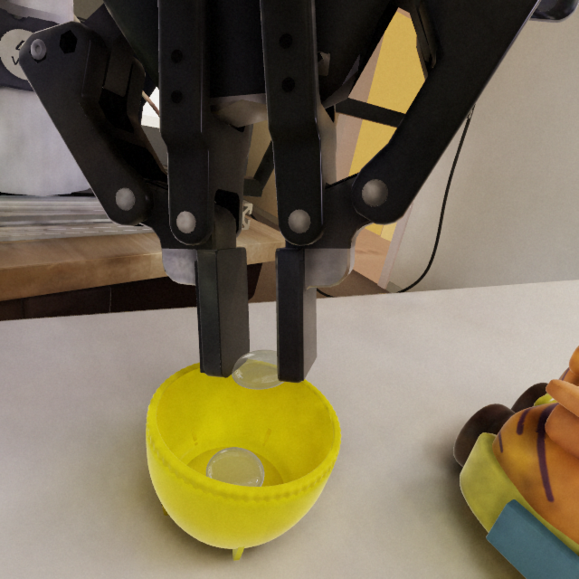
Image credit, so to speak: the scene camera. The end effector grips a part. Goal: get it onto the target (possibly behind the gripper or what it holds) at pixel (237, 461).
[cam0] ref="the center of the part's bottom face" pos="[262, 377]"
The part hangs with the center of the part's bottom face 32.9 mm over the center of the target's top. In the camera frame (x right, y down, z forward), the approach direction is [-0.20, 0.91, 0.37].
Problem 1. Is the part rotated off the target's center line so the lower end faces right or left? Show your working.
Lower end at [262, 377]
10 mm back along its center line: [260, 347]
If it were straight, that would be at [267, 349]
The difference has a component of 7.4 px left
At about 3.28 px/mm, that's 7.4 / 3.28 = 2.3 mm
Its top leans asin(2.3 / 10) = 13° that way, so its lower end points right
Answer: Right

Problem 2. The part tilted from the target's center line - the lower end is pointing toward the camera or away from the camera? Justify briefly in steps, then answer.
Lower end at [262, 377]
10 mm back along its center line: [260, 347]
If it were straight, that would be at [267, 349]
The difference has a component of 2.2 px away from the camera
At about 1.71 px/mm, that's 2.2 / 1.71 = 1.3 mm
Its top leans asin(1.3 / 10) = 7° that way, so its lower end points toward the camera
Answer: Toward

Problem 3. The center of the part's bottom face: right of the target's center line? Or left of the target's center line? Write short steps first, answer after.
Lower end at [262, 377], target at [237, 461]
Gap along the axis ≈ 32.9 mm
Pushed straight on, it lands at [245, 455]
Its miss has a component of 6.5 px right
Scale that way ≈ 2.94 px/mm
Offset = 6.5 / 2.94 = 2.2 mm
Answer: Right

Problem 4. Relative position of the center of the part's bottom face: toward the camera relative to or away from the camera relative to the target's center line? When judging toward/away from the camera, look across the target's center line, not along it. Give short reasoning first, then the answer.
Lower end at [262, 377], target at [237, 461]
Gap along the axis ≈ 32.9 mm
Pushed straight on, it lands at [245, 455]
Its miss has a component of 6.8 px away from the camera
Scale that way ≈ 2.31 px/mm
Offset = 6.8 / 2.31 = 2.9 mm
Answer: Away

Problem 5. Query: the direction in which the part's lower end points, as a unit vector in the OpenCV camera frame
[0.02, 0.97, 0.24]
